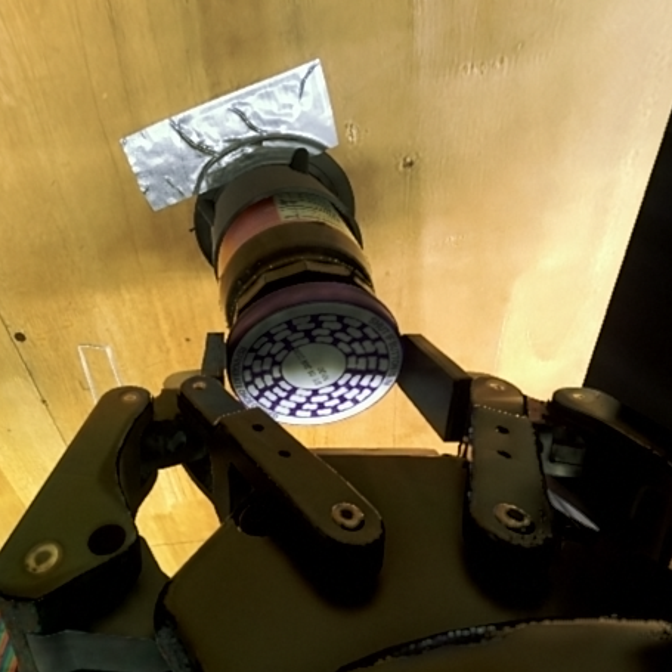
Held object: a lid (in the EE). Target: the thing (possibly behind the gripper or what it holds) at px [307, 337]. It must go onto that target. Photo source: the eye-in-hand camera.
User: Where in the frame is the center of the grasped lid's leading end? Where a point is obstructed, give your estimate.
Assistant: (310,353)
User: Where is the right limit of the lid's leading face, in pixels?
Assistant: (399,332)
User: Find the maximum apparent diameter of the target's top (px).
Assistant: 155 px
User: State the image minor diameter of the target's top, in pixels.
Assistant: 122 px
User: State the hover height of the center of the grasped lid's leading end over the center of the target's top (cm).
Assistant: 0.6 cm
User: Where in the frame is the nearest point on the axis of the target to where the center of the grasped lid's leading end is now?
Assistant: (310,346)
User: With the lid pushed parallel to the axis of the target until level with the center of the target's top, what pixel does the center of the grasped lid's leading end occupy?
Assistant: (307,344)
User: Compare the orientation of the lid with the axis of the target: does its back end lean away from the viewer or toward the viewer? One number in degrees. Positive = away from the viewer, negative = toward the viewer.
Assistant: 5
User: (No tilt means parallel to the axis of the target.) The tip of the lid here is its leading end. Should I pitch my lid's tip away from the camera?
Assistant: Yes.
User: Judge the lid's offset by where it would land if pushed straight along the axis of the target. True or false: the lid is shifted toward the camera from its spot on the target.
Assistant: False
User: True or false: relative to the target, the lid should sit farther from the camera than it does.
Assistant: False
